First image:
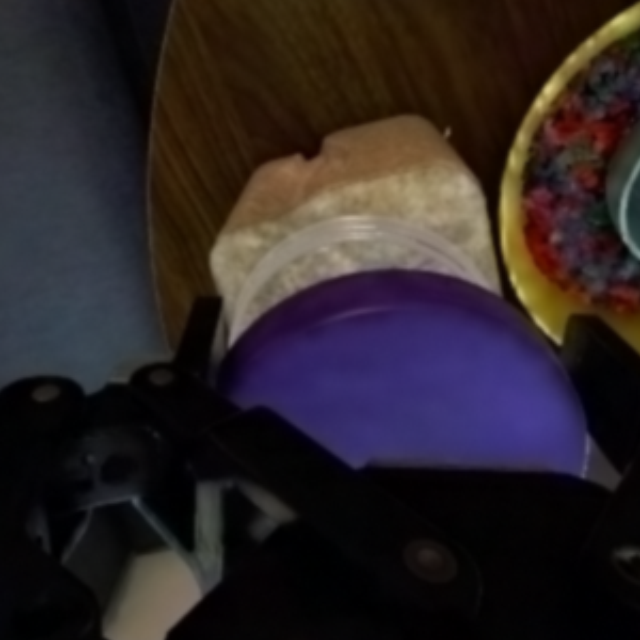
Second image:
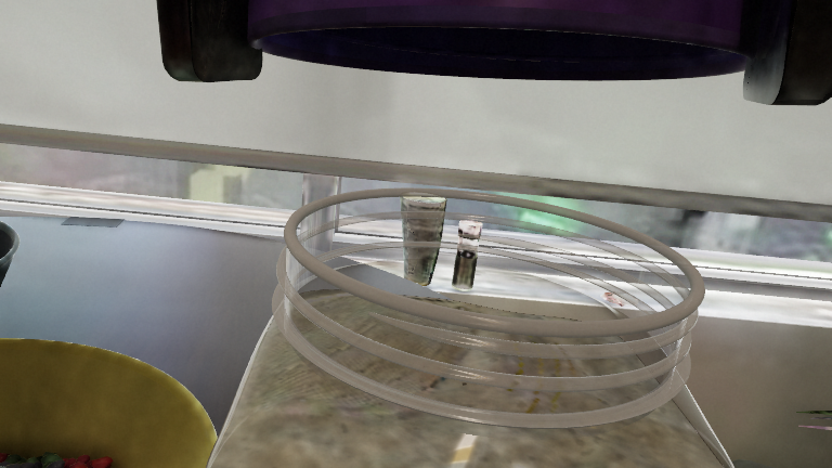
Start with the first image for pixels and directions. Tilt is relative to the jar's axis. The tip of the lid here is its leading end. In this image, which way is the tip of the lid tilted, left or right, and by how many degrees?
Left, 3 degrees
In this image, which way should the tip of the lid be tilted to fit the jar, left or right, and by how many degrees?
Right, 3 degrees
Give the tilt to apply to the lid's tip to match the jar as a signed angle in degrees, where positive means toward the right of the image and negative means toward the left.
+3°
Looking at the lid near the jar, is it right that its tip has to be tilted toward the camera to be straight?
No
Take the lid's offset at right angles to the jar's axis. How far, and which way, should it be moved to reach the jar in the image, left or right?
3.8 mm left
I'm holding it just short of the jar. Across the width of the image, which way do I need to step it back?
To the left.
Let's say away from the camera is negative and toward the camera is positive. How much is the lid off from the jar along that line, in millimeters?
+1.3 mm
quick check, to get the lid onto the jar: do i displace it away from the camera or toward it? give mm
away from the camera, 1.3 mm
